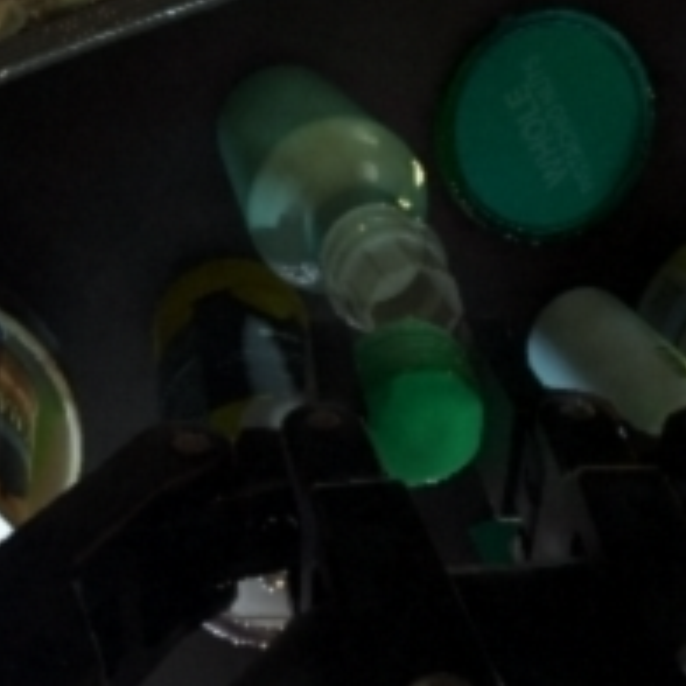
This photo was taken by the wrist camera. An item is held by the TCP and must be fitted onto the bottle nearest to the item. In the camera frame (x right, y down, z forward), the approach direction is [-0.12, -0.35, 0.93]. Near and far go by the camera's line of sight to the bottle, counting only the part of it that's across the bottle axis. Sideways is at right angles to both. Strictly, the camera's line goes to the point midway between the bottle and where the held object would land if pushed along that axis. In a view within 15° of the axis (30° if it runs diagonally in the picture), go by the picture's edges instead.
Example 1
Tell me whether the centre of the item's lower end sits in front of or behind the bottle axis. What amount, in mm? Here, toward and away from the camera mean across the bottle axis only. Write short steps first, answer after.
Leading end at (404, 378), bottle at (413, 312)
Gap along the axis ≈ 4.7 mm
Pushed straight on, it lands at (398, 366)
Its miss has a component of 37.2 px away from the viewer
Scale that way ≈ 4.4 px/mm
Offset = 37.2 / 4.4 = 8.5 mm
Final answer: Behind, 8.5 mm
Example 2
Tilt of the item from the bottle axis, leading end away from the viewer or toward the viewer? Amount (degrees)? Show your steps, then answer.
If it were straight, the item would be seen about 33° from end-on
It's seen about 28° from end-on
Its rear end leans 33 - 28 = 5° toward the viewer, so its leading end points away from the viewer
Final answer: Away, 5°
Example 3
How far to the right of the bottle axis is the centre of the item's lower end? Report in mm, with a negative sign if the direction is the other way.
-8.3
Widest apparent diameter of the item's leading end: 127 px
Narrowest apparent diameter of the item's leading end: 111 px
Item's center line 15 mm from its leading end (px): (416, 415)
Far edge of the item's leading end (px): (433, 424)
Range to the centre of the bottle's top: 17.4 cm
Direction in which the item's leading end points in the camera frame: [0.02, -0.32, 0.95]
